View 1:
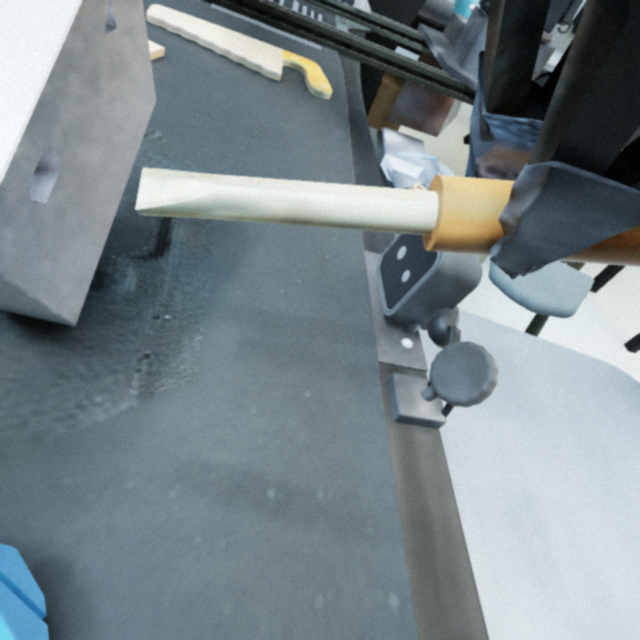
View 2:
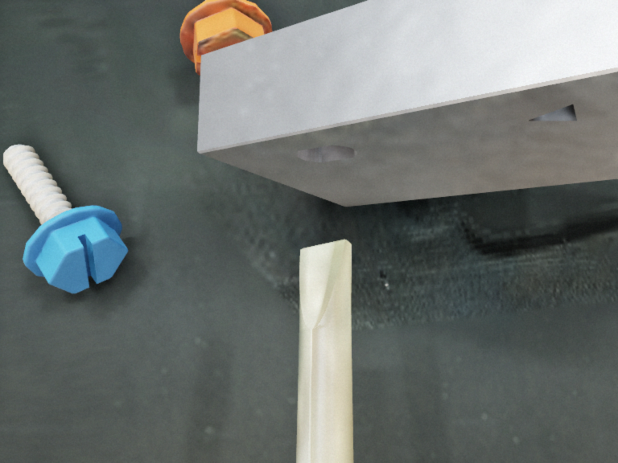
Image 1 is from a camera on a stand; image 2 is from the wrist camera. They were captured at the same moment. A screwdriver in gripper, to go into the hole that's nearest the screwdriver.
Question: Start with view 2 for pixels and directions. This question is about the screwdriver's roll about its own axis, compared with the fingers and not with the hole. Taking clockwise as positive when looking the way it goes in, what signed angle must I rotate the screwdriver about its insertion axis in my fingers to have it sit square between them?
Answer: 30°
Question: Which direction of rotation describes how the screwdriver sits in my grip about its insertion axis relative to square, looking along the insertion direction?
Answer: Counterclockwise
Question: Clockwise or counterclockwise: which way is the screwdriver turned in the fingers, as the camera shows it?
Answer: counterclockwise
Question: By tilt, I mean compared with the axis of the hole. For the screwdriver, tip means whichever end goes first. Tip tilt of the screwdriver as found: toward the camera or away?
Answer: As found, the tip is tilted 15° away from the camera.
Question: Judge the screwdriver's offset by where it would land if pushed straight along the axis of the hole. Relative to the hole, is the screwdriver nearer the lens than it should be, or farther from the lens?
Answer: Nearer
